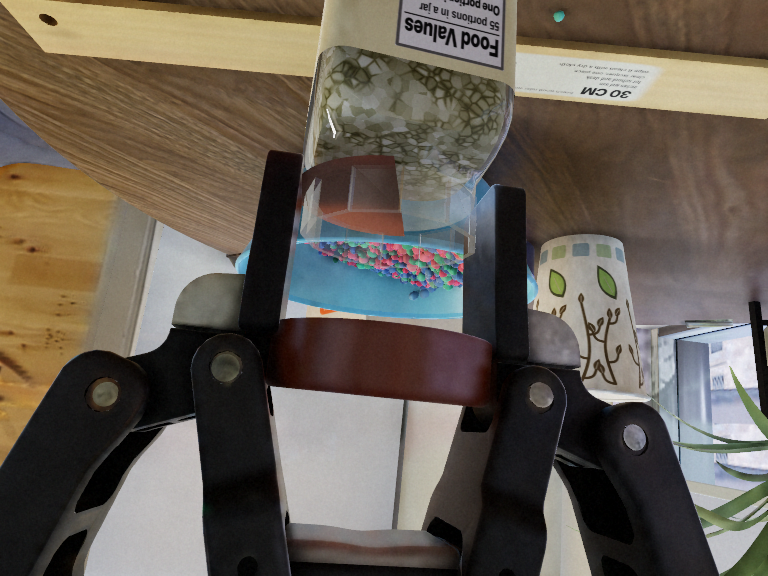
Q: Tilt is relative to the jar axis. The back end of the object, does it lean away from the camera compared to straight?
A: Yes

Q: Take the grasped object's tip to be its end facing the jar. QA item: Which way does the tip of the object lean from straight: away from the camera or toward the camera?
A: The tip leans 2° toward the camera.

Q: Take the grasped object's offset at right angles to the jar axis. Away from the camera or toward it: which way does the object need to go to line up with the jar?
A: away

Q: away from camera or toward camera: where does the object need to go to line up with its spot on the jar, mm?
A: away from camera, 3.4 mm

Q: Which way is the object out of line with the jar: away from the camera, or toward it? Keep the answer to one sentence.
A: It is out of line toward the camera.
